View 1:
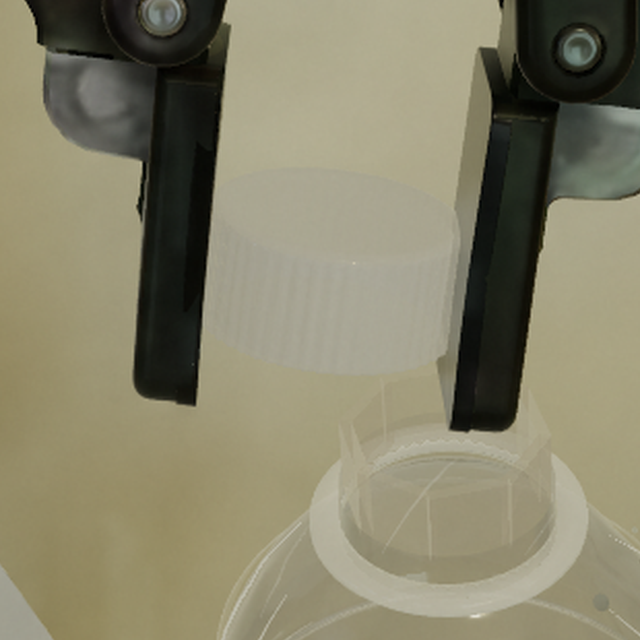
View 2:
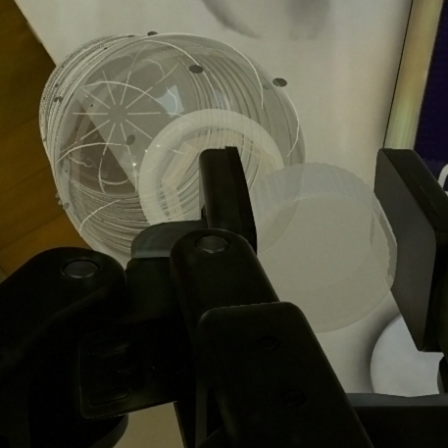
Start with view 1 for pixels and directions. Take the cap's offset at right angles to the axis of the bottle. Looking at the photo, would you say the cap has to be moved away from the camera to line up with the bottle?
No

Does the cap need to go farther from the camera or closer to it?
Closer to the camera, by 6 mm.

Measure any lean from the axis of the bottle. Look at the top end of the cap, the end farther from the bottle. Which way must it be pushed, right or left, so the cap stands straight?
Left

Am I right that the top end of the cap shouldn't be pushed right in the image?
Yes

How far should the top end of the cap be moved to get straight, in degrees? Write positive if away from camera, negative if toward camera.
-14°

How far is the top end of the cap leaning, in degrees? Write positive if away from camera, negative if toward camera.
+14°

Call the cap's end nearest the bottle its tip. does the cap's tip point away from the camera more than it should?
no

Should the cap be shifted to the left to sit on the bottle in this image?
No

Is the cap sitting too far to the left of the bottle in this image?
Yes

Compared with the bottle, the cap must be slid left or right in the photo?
Right
